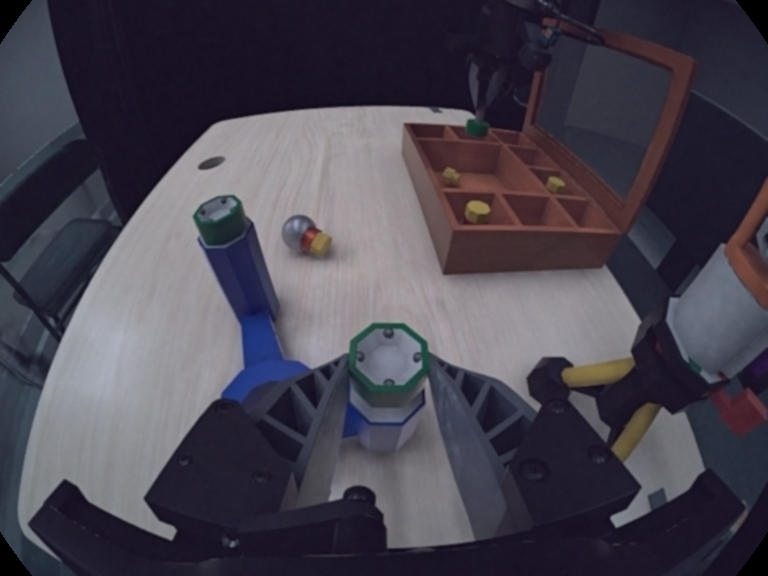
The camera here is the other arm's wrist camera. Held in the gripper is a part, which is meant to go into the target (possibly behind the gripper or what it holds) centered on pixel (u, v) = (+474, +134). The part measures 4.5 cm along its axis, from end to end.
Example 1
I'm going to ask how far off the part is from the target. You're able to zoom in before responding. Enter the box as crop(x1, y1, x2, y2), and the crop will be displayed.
crop(400, 70, 510, 180)
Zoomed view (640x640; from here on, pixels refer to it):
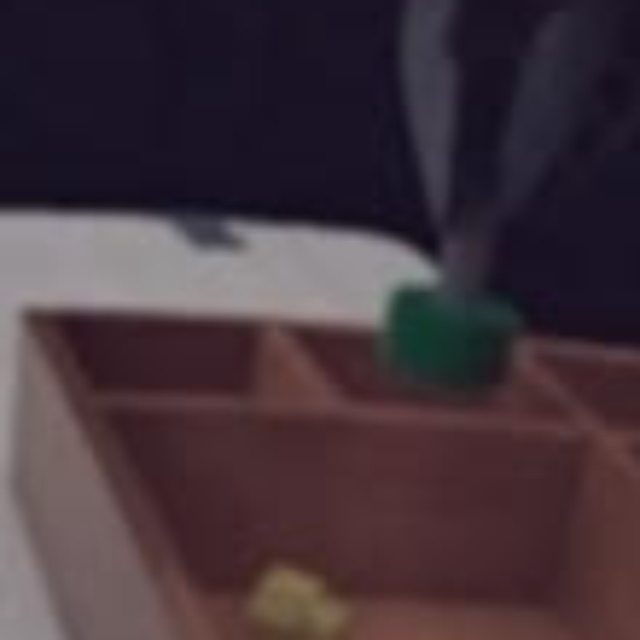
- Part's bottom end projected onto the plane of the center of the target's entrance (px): (441, 380)
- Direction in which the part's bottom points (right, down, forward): [-0.04, 0.67, 0.74]
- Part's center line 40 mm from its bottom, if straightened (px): (470, 215)
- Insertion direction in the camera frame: [-0.03, 0.66, 0.75]
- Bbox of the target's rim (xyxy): [285, 328, 583, 425]
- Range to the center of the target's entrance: 46.6 cm
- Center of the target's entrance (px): (431, 373)
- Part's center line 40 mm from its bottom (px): (472, 215)
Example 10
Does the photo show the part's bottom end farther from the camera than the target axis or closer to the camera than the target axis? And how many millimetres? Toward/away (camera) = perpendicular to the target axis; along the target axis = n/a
Hard to tell from this view: probably between 18 mm closer and 2 mm farther. A closer look or another angle would help.
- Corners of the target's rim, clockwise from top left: (285, 328), (502, 347), (583, 425), (348, 404)
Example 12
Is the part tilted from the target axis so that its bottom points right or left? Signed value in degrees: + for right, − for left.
-1
